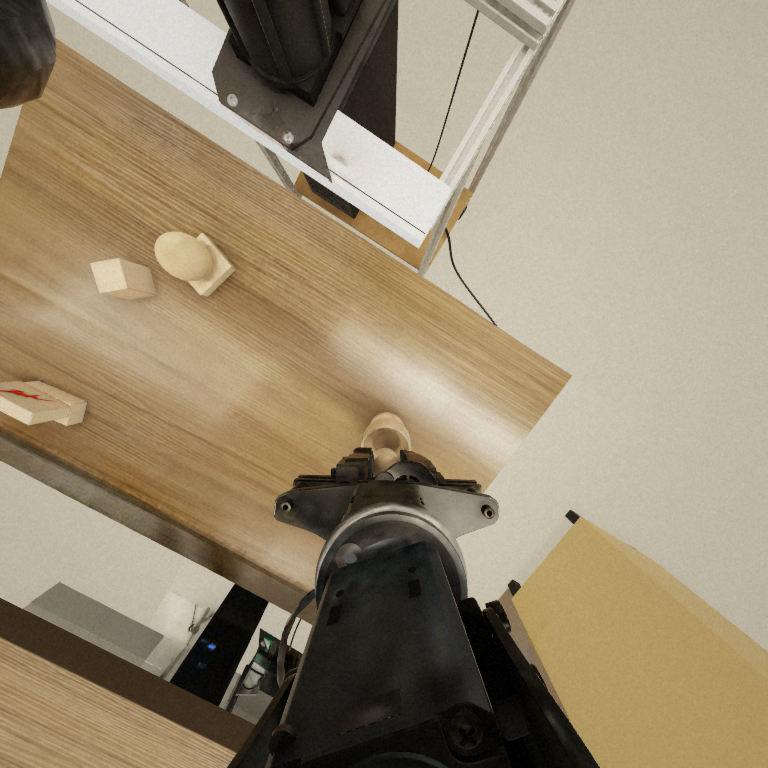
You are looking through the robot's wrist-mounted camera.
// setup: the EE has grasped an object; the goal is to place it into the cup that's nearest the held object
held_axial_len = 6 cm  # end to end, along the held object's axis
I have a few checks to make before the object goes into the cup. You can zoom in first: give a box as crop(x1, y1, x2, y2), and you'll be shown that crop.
crop(310, 410, 480, 580)
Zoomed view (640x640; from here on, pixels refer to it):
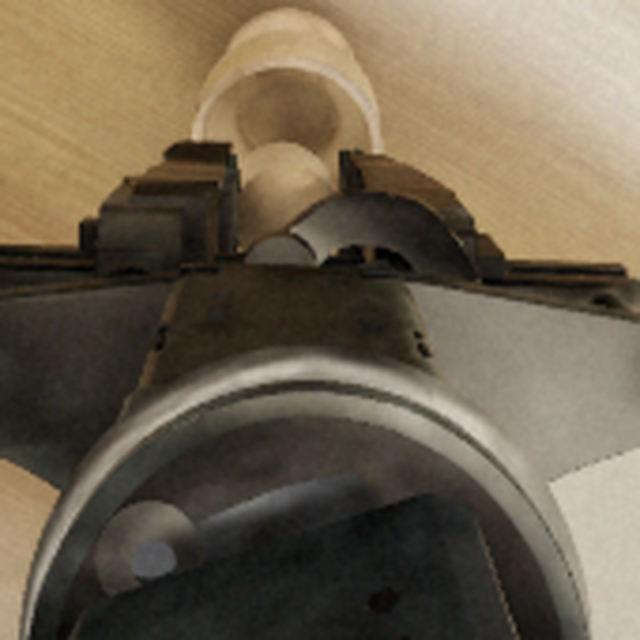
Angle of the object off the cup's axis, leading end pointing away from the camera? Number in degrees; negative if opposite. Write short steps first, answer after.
Leading end at [281, 195]
50 mm back along its center line: [287, 218]
If it were straight, that would be at [275, 325]
The difference has a component of 96.1 px nearer to the camera
At about 4.99 px/mm, that's 96.1 / 4.99 = 19.3 mm
Its back end leans asin(19.3 / 50) = 23° that way, so its leading end points further from the camera
Answer: 23
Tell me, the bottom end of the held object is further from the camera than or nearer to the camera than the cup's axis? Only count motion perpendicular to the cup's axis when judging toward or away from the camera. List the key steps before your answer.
Leading end at [281, 195], cup at [286, 149]
Gap along the axis ≈ 7.0 mm
Pushed straight in, it lands at [282, 182]
Its miss has a component of 33.5 px further from the camera
Scale that way ≈ 3.79 px/mm
Offset = 33.5 / 3.79 = 8.8 mm
Answer: further
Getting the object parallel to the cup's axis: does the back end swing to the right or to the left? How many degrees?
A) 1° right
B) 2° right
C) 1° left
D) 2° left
D
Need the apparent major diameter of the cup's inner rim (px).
171
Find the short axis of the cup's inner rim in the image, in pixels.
160
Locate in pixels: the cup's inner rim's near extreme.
[290, 66]
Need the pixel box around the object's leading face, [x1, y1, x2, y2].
[230, 142, 332, 250]
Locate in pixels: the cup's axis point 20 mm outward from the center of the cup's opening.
[284, 186]
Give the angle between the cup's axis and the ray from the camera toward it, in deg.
24
